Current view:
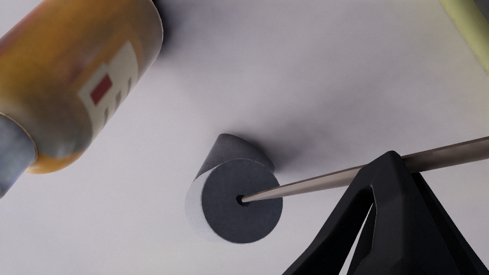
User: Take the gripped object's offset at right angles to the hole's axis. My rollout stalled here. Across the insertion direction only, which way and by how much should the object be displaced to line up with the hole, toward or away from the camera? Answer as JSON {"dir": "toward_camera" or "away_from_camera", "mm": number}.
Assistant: {"dir": "away_from_camera", "mm": 3}
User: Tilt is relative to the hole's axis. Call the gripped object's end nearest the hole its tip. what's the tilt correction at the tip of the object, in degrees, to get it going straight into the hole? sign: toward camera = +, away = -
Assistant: -9°
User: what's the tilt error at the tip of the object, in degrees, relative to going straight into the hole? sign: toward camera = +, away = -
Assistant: +9°
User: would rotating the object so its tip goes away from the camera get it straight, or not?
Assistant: yes
